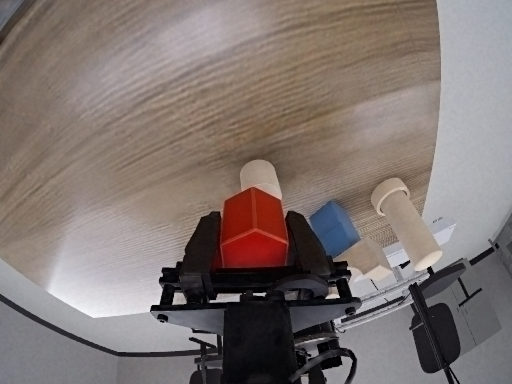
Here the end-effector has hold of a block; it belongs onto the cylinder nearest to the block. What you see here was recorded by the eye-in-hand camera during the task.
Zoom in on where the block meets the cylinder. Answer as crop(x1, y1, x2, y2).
crop(180, 170, 310, 300)
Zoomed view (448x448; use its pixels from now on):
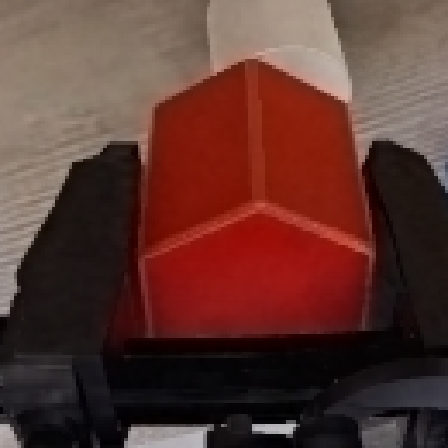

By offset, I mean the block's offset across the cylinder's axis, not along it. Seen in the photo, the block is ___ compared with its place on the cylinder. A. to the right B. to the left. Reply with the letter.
B

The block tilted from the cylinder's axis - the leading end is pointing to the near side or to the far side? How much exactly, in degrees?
7° to the far side

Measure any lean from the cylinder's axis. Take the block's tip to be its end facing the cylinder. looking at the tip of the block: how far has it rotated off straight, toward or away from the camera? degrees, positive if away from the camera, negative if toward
+7°

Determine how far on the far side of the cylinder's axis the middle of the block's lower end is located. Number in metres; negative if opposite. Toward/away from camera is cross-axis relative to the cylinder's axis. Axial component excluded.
0.0007

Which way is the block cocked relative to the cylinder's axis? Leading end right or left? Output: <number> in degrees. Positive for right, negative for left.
3

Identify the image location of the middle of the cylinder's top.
[284, 100]

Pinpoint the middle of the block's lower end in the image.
[250, 146]

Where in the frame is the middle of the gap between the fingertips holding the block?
[252, 190]

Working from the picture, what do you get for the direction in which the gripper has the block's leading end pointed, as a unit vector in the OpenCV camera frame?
[-0.04, -0.58, 0.81]

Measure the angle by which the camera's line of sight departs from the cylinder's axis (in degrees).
45

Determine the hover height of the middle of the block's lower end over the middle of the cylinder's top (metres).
0.0105

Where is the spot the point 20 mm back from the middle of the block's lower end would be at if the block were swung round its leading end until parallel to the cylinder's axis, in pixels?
[262, 225]

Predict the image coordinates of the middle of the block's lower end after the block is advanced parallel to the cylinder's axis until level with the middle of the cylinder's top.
[245, 109]

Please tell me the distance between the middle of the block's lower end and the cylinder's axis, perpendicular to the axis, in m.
0.0085
